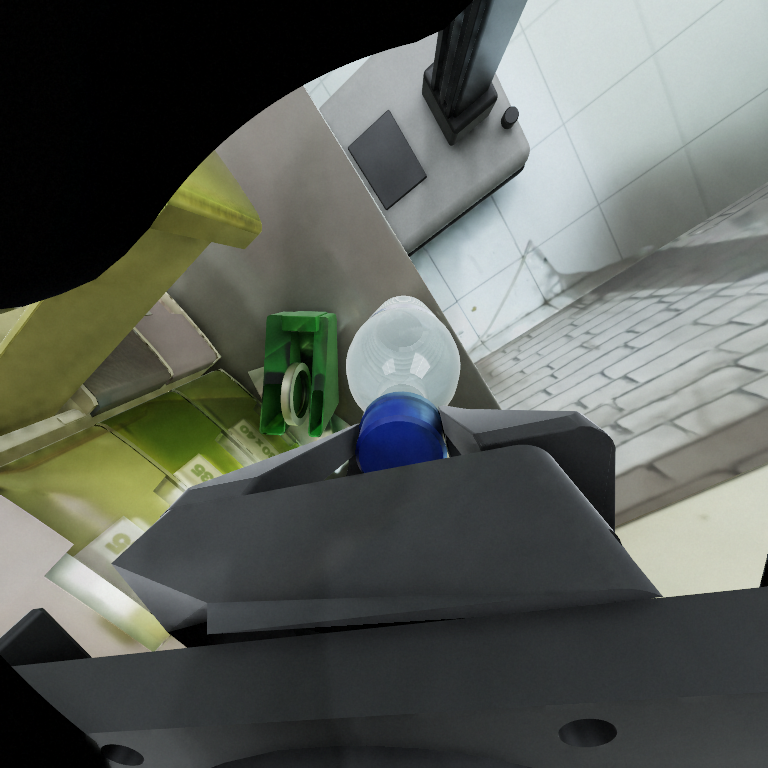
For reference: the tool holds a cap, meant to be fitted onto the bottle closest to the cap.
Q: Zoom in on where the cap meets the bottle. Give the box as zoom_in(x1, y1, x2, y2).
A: zoom_in(330, 350, 480, 500)
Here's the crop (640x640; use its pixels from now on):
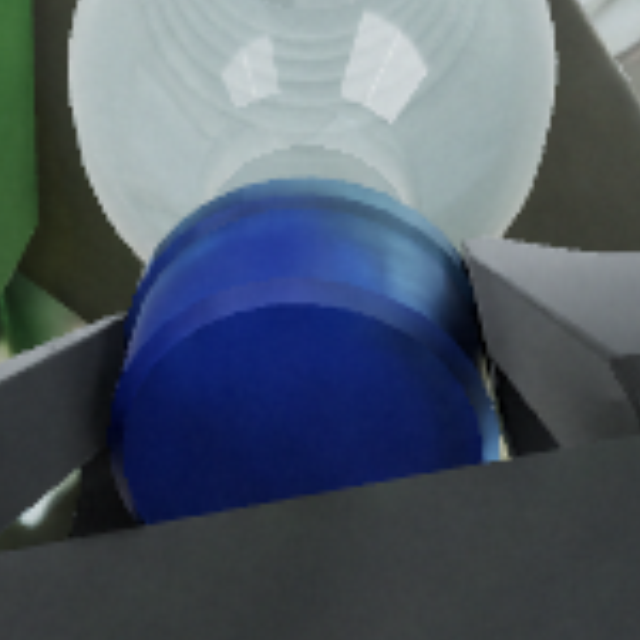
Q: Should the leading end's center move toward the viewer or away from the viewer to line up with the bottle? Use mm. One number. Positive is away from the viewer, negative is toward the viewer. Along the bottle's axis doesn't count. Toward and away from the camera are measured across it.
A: 3.1
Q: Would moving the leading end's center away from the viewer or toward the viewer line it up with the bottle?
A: Away
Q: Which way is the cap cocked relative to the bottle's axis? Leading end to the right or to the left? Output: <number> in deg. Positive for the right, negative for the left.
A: 1
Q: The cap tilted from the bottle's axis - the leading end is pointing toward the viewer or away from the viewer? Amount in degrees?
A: Toward, 2 degrees
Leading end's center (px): [306, 340]
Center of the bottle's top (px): [307, 245]
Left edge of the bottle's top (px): [200, 243]
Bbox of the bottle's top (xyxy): [202, 146, 413, 338]
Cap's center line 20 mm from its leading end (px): [301, 462]
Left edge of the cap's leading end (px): [129, 335]
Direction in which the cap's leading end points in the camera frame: [0.08, -0.37, 0.93]
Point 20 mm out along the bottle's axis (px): [306, 321]
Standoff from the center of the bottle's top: 30.1 mm
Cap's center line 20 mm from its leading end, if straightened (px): [304, 455]
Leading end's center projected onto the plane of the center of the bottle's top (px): [307, 221]
